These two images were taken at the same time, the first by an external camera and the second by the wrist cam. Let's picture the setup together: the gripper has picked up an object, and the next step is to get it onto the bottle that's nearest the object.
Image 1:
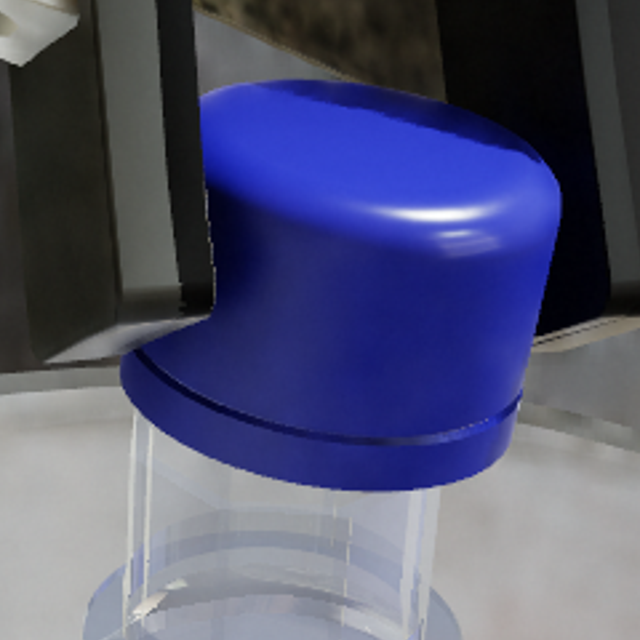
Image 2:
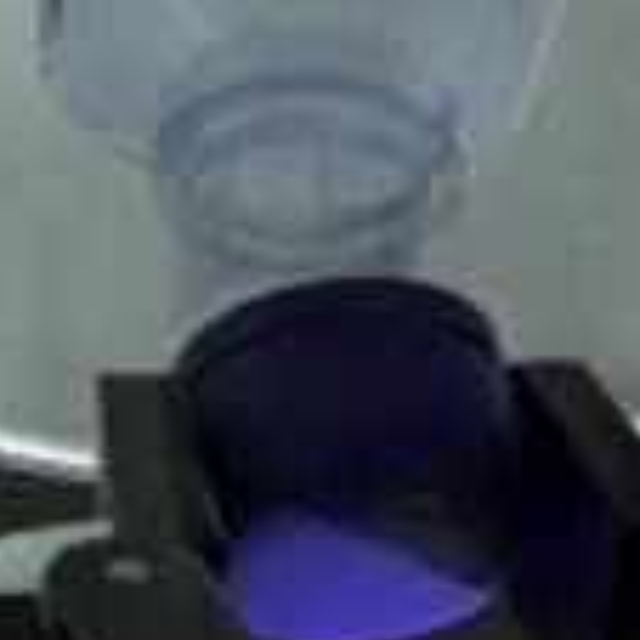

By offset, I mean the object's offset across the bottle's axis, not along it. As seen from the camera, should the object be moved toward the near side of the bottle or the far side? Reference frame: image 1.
near
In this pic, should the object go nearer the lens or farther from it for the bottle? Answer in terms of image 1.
Nearer
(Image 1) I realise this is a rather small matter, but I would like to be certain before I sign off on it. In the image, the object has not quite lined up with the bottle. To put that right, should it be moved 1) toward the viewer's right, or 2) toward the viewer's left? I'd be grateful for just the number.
2
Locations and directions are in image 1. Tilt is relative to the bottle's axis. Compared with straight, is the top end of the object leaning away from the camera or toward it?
Away
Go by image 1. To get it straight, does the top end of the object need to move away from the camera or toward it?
Toward
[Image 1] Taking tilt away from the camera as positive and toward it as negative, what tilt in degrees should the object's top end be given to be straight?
-3.4°
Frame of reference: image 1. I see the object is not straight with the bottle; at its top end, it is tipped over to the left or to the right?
It is tipped to the right.
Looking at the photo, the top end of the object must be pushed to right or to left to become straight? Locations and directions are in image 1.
left
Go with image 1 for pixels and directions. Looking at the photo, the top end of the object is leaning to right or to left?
right
